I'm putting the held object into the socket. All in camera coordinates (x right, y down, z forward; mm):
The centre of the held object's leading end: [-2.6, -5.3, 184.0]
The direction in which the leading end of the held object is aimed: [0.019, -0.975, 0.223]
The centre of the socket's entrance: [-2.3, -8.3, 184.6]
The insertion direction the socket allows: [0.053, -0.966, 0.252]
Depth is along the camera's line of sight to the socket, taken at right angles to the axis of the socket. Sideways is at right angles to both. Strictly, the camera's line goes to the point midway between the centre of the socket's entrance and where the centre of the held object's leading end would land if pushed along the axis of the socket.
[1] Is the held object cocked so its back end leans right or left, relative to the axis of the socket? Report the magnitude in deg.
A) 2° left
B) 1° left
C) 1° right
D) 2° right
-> D

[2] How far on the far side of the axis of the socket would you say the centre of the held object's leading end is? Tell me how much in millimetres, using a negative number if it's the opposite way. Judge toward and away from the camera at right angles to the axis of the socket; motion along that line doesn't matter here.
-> 0

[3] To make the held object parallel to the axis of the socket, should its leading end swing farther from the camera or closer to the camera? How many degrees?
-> Farther, 2°

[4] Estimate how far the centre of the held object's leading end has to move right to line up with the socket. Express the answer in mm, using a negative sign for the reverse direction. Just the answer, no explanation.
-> 0
